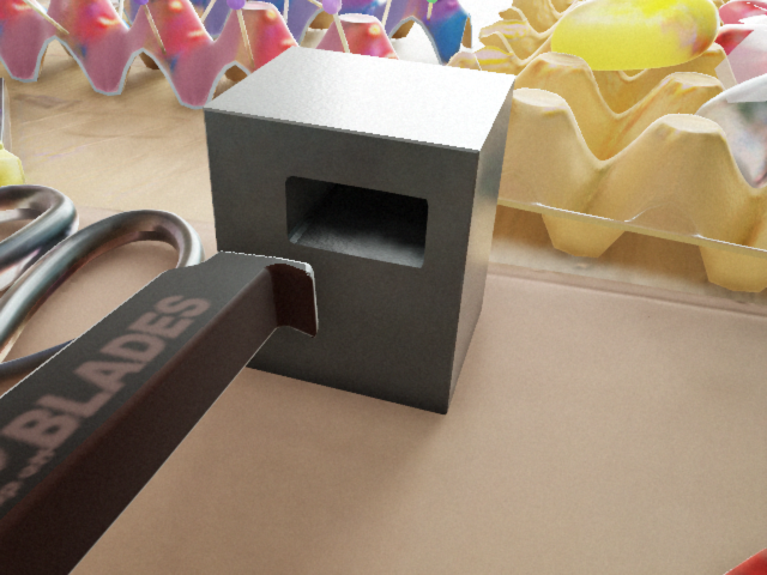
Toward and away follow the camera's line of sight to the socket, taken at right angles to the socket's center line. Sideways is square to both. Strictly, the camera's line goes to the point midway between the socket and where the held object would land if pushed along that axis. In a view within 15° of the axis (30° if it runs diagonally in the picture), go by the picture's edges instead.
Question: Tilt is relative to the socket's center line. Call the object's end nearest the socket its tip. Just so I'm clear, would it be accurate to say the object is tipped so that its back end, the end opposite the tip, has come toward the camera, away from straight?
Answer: Yes

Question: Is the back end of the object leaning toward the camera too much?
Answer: Yes

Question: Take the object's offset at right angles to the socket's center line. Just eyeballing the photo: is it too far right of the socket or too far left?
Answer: It's too far left.

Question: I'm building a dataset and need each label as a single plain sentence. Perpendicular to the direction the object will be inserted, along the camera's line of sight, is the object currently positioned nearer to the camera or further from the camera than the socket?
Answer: It is positioned further from the camera.

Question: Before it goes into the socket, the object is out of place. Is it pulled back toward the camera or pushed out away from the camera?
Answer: Pushed out

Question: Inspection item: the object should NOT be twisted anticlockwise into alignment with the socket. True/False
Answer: True
